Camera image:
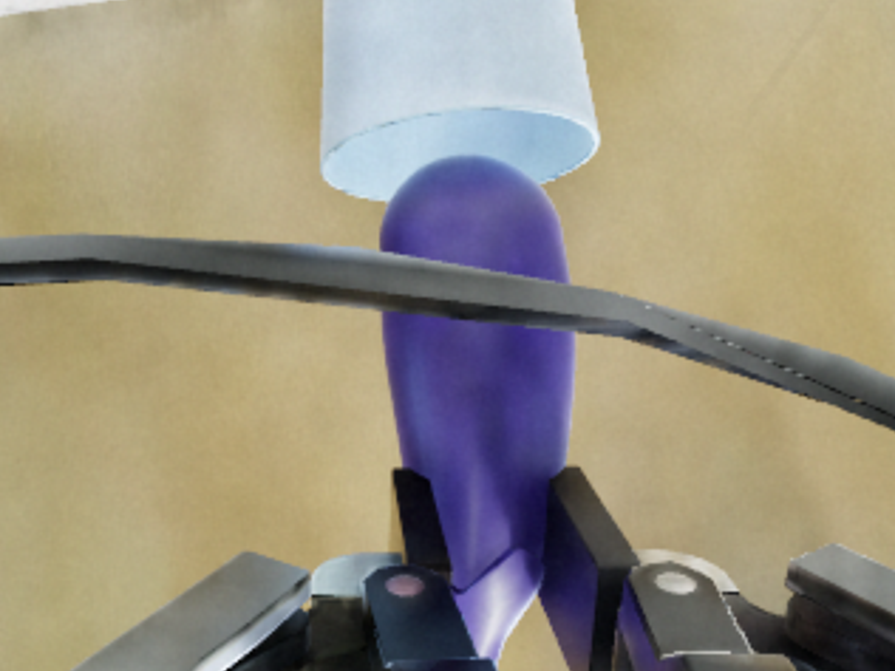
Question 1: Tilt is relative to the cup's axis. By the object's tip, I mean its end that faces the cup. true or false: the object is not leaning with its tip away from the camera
true
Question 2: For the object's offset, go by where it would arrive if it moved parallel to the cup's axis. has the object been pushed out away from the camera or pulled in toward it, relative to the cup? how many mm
pulled in toward the camera, 10.1 mm
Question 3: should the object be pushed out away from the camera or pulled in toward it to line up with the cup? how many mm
pushed out away from the camera, 10.1 mm
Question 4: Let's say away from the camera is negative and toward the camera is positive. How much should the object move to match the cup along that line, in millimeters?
-10.1 mm
